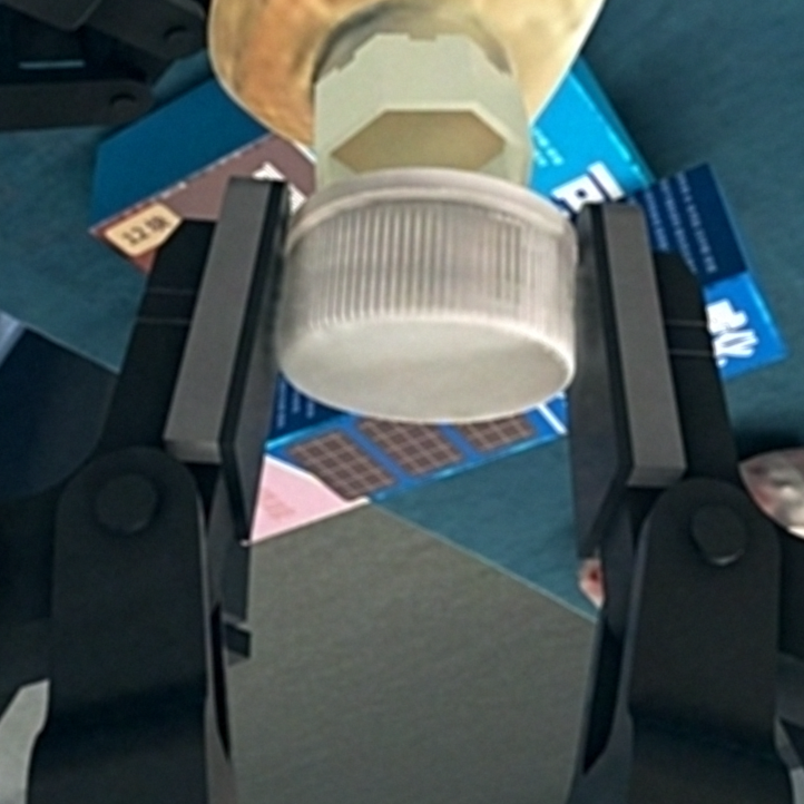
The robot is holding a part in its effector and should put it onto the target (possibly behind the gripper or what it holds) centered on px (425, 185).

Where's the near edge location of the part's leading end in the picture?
[417, 165]

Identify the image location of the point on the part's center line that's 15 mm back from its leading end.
[426, 355]

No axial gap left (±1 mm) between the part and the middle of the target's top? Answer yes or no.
no

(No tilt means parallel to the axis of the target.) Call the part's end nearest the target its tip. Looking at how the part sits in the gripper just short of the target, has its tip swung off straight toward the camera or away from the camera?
Its tip has swung 14° toward the camera.

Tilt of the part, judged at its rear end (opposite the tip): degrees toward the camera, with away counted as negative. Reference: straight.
-14°

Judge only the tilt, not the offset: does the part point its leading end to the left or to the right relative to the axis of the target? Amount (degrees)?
right, 7°

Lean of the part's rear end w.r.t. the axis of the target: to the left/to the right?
left

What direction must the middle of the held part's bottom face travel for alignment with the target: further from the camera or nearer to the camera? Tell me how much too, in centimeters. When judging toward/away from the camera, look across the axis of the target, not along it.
further, 0.03 cm

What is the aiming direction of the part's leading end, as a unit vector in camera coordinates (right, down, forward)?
[0.02, -0.87, 0.49]

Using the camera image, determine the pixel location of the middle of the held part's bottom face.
[431, 245]

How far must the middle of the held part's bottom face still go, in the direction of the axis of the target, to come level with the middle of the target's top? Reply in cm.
1.15 cm

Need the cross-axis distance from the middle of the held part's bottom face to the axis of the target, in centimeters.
0.03 cm
